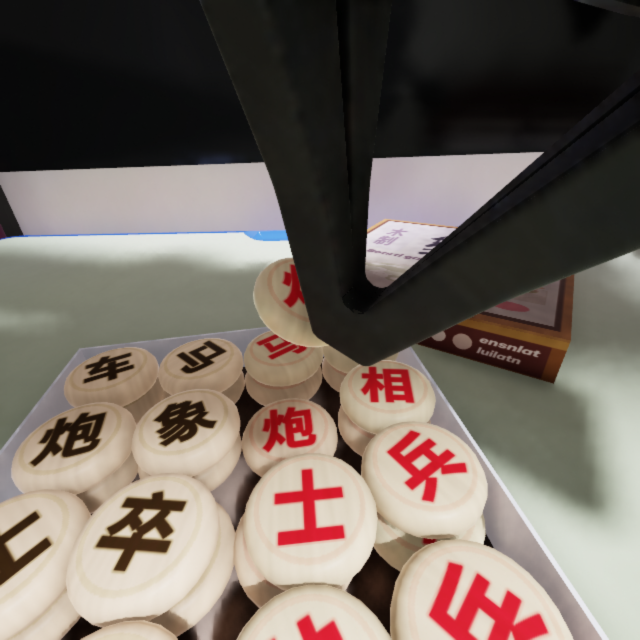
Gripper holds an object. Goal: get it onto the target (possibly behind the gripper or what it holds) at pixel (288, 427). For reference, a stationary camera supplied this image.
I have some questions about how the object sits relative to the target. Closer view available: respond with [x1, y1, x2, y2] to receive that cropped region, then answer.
[180, 240, 440, 500]
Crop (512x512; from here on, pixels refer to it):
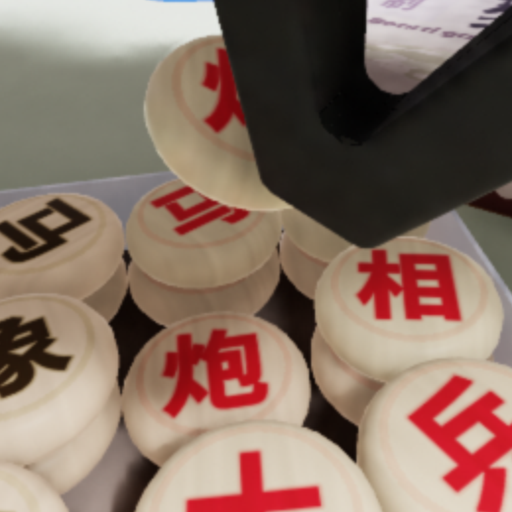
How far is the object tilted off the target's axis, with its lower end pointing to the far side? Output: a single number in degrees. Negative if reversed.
20
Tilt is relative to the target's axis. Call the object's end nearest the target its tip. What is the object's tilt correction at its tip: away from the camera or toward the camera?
The tip needs 20° toward the camera.
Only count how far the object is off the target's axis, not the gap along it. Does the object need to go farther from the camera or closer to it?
Closer to the camera, by 10 mm.
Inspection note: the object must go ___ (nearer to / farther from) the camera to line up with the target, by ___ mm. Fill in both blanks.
Nearer to, 10 mm
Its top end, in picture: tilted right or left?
right
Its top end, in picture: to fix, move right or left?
left
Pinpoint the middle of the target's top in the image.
(214, 368)
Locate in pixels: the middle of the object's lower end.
(241, 138)
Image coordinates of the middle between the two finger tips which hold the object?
(320, 210)
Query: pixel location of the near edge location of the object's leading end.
(239, 215)
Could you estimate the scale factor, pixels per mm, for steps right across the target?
7.1
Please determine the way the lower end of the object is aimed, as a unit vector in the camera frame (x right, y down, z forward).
[-0.33, 0.64, 0.70]
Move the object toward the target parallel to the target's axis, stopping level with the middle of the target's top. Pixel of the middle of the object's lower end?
(254, 312)
